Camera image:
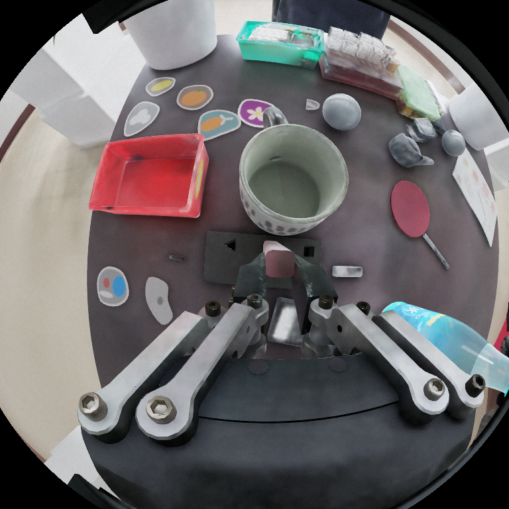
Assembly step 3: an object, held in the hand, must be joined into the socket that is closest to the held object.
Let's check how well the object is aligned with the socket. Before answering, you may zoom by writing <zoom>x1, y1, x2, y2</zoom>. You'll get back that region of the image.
<zoom>220, 190, 320, 290</zoom>
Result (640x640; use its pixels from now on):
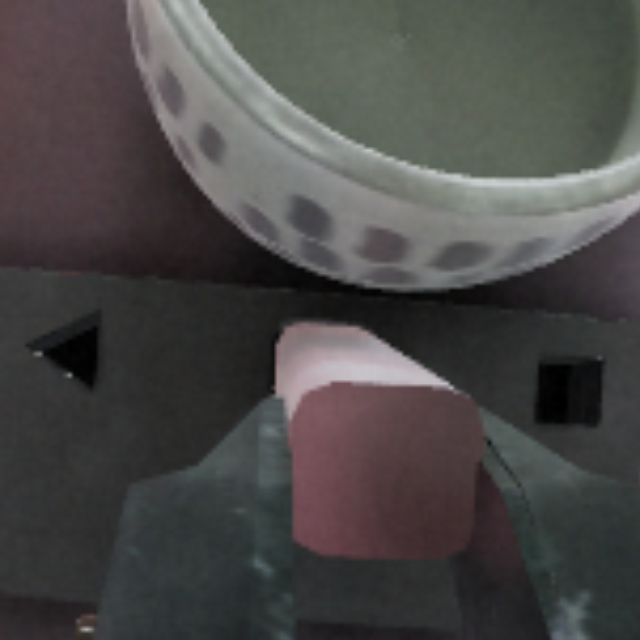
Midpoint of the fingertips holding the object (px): x=362, y=423
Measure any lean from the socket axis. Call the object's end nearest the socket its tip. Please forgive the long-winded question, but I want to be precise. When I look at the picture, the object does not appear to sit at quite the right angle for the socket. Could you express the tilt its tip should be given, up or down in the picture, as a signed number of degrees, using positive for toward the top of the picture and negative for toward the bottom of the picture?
-7.1°
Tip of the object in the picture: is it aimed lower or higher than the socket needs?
higher
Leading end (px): x=324, y=368
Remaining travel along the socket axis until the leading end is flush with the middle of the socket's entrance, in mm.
Can't tell exactly from nearly end-on: probably 0 to 14 mm. A look from the side would help.
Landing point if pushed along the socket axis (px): x=324, y=369
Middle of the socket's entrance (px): x=325, y=369
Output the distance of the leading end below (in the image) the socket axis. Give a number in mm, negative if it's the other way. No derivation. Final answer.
0
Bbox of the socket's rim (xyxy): [269, 318, 380, 420]
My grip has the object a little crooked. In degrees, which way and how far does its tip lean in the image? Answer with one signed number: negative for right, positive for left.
-2.3°
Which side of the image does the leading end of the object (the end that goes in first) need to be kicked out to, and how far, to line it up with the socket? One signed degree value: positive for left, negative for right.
2.3°
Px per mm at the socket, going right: 5.9
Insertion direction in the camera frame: [-0.01, 0.01, 1.00]
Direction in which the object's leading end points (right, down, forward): [0.03, -0.11, 0.99]
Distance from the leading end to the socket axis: 0 mm
